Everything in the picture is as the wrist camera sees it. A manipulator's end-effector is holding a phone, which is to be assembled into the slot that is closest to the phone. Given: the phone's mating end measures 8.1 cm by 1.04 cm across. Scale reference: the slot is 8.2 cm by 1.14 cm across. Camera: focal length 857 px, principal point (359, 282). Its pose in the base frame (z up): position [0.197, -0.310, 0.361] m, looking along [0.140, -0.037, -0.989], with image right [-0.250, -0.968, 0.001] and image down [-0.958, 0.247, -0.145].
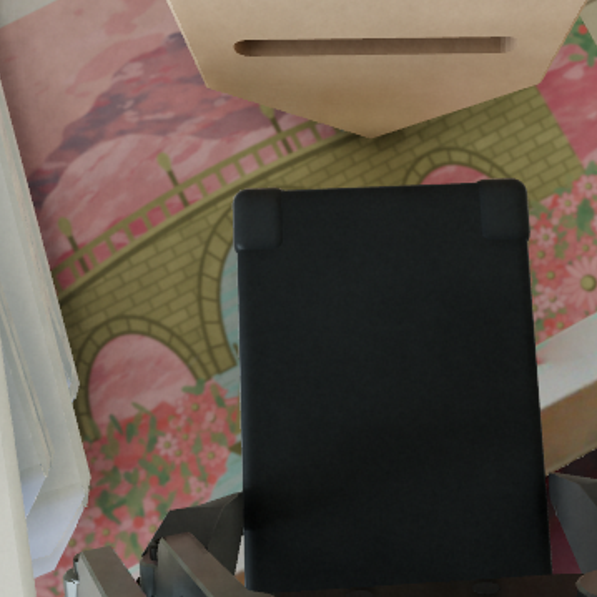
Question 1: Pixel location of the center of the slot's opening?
(376, 46)
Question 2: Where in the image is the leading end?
(379, 184)
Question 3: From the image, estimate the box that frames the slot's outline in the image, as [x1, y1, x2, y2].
[231, 36, 522, 56]
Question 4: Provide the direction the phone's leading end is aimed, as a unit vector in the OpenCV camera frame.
[-0.05, -0.99, 0.15]
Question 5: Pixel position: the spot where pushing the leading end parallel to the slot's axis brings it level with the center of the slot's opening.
(376, 40)
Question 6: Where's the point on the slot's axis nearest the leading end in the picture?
(379, 188)
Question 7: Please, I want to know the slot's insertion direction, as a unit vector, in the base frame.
[0.97, -0.23, 0.00]
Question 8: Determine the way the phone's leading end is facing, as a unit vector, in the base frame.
[0.98, -0.20, -0.01]
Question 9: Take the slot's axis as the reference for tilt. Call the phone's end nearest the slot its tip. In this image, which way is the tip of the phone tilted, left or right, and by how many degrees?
Left, 2 degrees
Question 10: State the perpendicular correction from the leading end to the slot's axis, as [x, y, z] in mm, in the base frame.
[0.0, -0.1, -4.3]
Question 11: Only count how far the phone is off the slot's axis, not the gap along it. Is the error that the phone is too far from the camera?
No
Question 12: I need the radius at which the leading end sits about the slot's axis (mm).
4 mm
